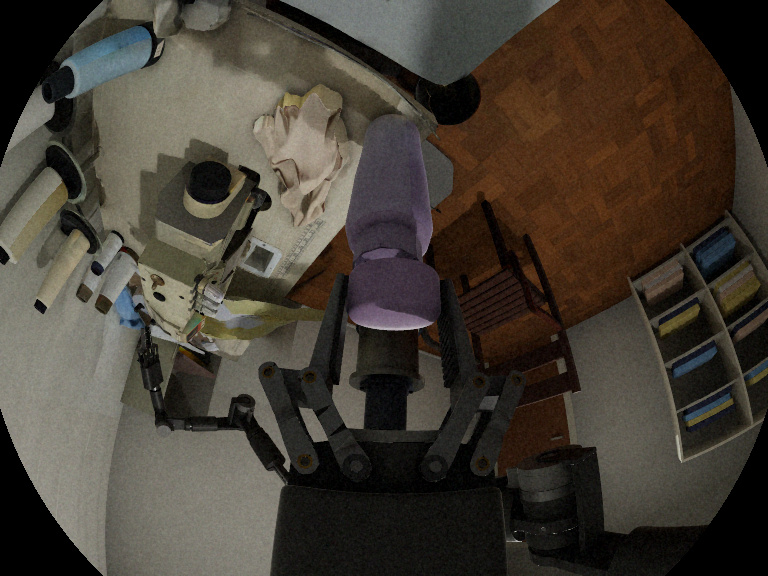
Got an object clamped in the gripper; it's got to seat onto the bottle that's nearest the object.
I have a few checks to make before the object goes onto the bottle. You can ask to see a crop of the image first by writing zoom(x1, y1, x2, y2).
zoom(320, 210, 490, 380)
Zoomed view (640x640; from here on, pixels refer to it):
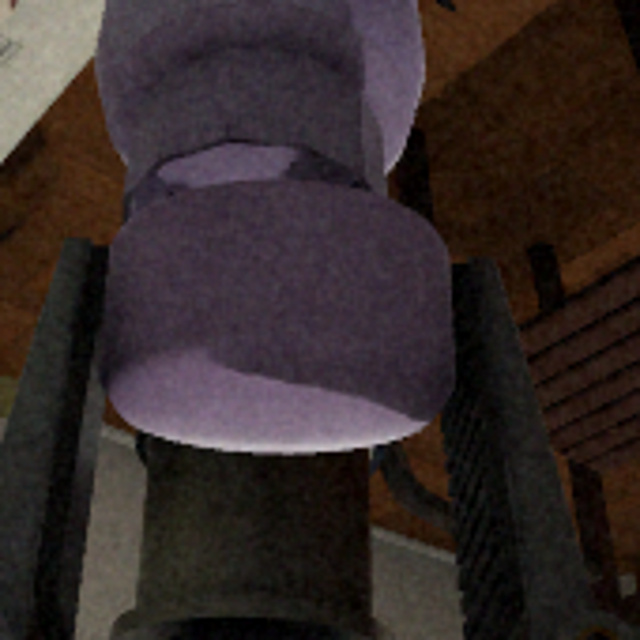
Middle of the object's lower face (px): (278, 258)
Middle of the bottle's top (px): (253, 232)
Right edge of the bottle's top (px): (387, 236)
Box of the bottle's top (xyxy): [122, 138, 386, 309]
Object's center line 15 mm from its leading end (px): (277, 343)
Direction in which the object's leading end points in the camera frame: [0.03, -0.92, 0.38]
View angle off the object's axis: 65.4 deg
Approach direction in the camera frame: [0.04, -0.80, 0.59]
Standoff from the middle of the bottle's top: 16.0 mm
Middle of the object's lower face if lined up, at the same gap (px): (250, 302)
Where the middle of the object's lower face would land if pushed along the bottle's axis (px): (280, 186)
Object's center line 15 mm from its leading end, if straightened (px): (277, 333)
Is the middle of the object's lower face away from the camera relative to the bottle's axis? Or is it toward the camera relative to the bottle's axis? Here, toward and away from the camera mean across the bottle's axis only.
Toward
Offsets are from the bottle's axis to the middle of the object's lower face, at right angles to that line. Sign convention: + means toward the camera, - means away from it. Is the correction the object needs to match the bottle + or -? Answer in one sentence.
The correction is -.
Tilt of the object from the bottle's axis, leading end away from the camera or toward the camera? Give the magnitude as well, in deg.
13.7 deg toward
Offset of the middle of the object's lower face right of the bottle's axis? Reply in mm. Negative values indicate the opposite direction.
+4.6
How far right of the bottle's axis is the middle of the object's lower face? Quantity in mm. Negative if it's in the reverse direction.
+4.6
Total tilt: 13.8 deg
